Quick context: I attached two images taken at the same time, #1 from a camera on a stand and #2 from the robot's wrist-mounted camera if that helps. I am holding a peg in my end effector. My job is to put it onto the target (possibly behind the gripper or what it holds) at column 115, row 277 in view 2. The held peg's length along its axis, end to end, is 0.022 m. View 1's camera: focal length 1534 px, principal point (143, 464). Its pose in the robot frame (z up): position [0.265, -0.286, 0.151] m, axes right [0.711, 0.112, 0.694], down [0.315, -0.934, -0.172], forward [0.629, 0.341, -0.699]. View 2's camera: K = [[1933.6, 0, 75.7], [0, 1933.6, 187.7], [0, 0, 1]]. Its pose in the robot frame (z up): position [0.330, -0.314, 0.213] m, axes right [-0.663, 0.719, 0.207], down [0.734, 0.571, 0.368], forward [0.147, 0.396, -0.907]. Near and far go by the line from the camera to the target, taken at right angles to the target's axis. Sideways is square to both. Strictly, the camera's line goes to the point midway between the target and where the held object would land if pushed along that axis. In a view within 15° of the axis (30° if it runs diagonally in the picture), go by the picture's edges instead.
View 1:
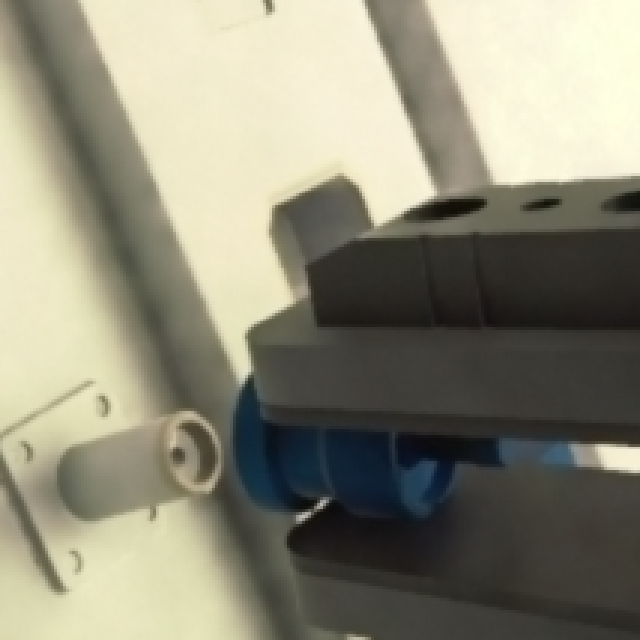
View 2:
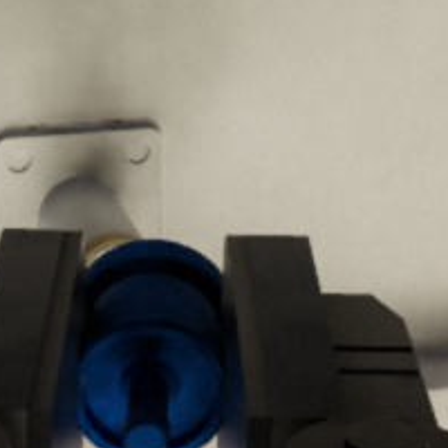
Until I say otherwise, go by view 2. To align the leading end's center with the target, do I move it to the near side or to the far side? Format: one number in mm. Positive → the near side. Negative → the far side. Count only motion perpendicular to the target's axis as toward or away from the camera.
-2

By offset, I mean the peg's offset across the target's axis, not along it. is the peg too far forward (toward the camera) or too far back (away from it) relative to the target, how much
too far forward, 2 mm

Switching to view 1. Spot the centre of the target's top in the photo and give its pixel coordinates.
(195, 453)

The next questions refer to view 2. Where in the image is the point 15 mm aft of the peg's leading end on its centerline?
(150, 394)

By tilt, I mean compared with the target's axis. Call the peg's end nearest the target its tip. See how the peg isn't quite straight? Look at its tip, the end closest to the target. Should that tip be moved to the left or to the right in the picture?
Left

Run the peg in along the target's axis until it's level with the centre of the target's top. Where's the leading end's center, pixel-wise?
(123, 253)

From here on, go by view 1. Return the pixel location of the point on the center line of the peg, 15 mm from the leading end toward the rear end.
(427, 440)

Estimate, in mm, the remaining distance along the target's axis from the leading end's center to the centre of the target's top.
12 mm

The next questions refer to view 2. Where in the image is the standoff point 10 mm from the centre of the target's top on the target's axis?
(141, 323)

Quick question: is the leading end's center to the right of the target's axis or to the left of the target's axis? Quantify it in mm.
2 mm right

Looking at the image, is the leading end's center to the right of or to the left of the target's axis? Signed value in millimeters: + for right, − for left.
2

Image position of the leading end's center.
(154, 307)

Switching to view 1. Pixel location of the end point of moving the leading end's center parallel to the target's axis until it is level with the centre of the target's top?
(177, 456)

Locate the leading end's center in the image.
(272, 432)

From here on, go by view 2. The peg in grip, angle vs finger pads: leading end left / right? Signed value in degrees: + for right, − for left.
1

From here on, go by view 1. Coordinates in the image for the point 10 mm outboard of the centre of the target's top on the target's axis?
(274, 433)

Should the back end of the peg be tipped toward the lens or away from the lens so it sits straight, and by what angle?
Toward the lens, 6°

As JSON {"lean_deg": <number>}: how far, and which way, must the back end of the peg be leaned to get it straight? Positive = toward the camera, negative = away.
{"lean_deg": 6}
